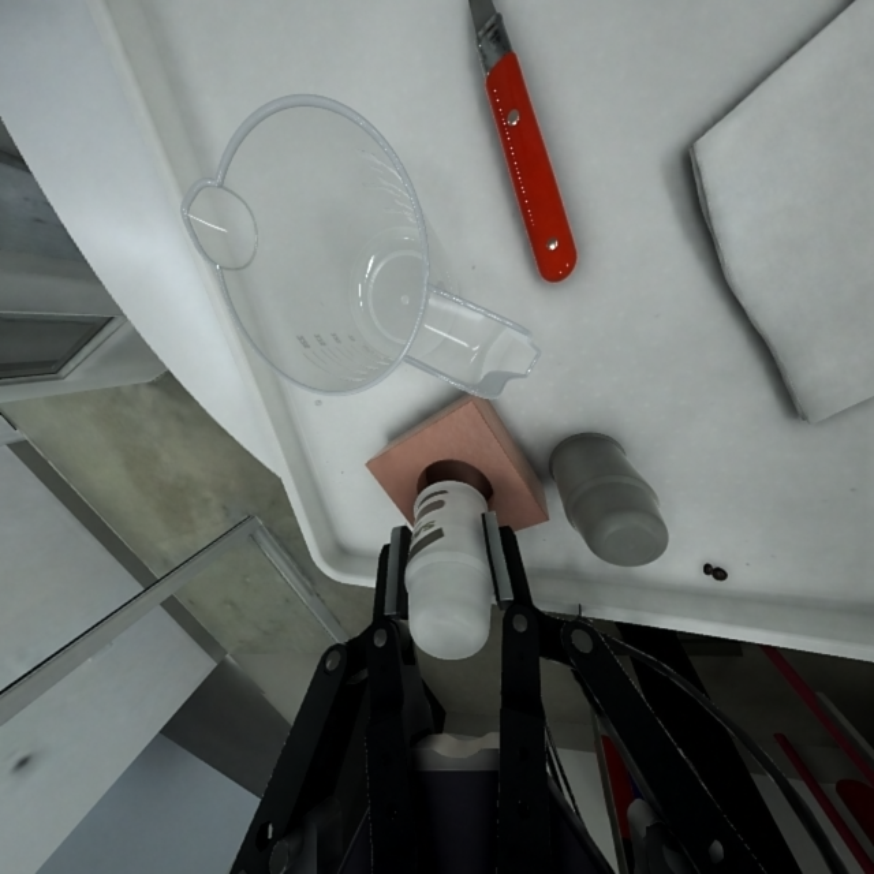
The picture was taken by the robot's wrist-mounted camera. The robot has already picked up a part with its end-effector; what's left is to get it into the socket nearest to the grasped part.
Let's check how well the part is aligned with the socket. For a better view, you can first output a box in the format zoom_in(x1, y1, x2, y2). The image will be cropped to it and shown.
zoom_in(300, 430, 560, 690)
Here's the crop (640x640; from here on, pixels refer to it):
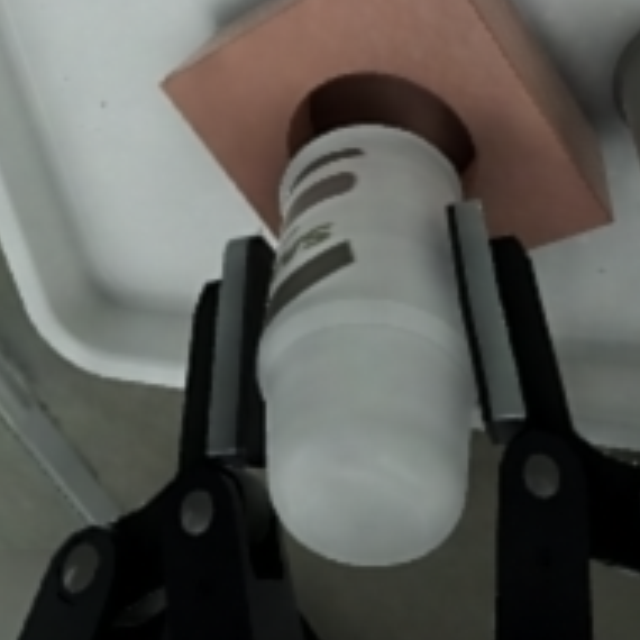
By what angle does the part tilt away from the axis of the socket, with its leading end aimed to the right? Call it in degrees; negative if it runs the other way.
-12
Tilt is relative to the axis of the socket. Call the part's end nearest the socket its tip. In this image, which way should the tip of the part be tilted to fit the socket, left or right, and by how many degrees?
Right, 12 degrees
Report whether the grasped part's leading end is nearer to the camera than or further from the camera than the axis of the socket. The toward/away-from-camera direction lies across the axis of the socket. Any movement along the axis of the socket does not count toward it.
further
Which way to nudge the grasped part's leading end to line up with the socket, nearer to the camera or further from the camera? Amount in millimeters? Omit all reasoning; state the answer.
nearer, 7 mm
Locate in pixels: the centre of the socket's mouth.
[378, 159]
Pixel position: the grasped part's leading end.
[370, 198]
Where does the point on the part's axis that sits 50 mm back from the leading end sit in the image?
[367, 383]
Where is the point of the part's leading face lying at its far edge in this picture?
[347, 263]
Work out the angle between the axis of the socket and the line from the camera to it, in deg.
37 deg
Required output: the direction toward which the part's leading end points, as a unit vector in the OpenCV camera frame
[0.06, -0.39, 0.92]
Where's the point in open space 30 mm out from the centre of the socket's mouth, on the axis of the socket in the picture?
[349, 240]
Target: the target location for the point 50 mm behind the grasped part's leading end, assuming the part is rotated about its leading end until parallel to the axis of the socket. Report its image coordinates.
[308, 373]
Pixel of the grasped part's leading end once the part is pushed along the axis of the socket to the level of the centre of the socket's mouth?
[376, 181]
